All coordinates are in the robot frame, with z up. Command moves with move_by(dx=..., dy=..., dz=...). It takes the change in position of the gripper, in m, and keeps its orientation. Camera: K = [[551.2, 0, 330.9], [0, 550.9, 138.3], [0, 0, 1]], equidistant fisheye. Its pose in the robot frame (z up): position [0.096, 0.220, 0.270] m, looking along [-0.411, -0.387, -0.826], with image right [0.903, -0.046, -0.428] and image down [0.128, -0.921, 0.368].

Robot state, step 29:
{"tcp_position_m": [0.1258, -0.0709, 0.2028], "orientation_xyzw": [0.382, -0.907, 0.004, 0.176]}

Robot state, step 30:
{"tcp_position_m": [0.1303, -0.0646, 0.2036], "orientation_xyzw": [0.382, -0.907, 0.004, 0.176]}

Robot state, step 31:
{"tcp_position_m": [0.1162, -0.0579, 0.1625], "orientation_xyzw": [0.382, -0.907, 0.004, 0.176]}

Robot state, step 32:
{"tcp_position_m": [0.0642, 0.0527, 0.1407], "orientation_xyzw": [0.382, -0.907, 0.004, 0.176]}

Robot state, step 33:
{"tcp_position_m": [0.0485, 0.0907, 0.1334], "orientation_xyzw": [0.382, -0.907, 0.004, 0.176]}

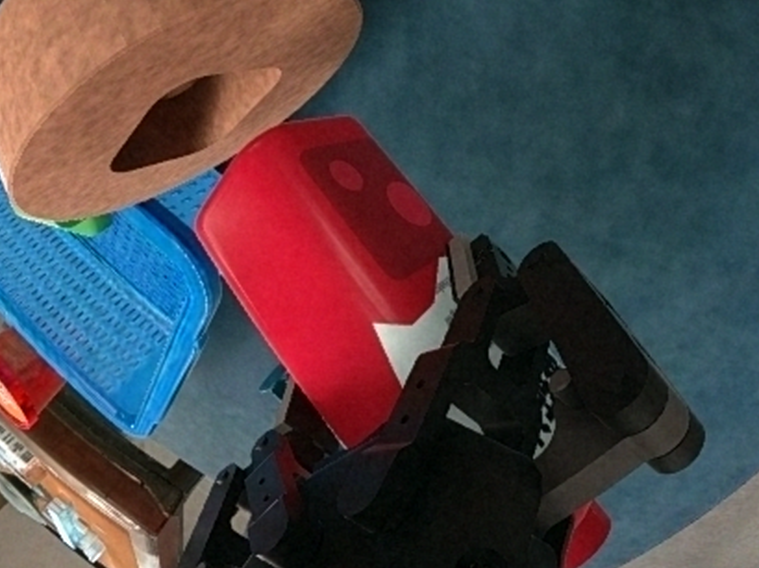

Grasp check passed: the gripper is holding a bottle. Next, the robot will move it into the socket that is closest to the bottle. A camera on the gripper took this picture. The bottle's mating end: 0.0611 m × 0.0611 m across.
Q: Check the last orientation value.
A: [0.382, -0.907, 0.004, 0.176]
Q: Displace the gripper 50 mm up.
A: move_by(dx=0.0000, dy=0.0000, dz=0.0500)
